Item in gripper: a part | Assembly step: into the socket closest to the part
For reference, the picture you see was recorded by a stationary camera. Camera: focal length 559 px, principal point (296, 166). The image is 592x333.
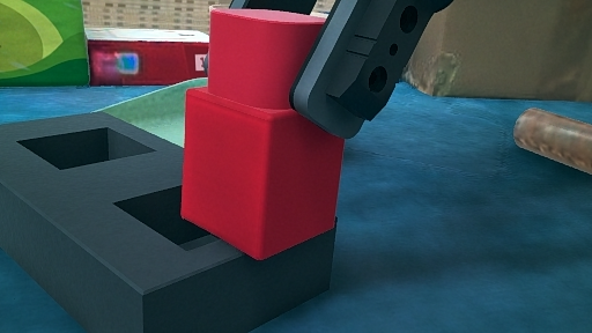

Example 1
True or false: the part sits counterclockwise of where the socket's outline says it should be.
True.
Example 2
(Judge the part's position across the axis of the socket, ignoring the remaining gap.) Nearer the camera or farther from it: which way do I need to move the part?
Farther from it.
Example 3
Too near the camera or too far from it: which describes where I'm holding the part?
Too near the camera.
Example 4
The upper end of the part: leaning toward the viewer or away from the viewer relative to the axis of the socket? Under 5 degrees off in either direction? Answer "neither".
neither
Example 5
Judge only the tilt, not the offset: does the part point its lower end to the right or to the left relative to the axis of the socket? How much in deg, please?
1 degree left
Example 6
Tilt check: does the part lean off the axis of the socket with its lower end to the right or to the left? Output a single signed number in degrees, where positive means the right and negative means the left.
-1
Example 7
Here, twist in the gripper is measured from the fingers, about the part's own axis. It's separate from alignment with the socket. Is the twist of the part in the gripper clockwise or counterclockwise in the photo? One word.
counterclockwise
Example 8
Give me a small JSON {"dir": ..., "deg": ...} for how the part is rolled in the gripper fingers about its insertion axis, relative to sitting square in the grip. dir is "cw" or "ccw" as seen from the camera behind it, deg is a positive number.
{"dir": "ccw", "deg": 7}
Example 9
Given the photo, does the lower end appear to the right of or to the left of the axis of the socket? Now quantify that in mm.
16.9 mm right
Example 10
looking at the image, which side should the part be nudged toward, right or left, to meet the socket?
left
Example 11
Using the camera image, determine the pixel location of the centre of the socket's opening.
(201, 208)
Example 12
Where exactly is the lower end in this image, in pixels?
(258, 222)
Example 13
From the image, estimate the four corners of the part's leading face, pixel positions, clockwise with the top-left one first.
(180, 218), (258, 193), (335, 227), (259, 261)
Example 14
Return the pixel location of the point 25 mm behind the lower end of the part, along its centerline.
(265, 139)
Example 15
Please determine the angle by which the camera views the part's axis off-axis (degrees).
64
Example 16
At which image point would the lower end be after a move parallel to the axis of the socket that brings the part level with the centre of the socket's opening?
(258, 223)
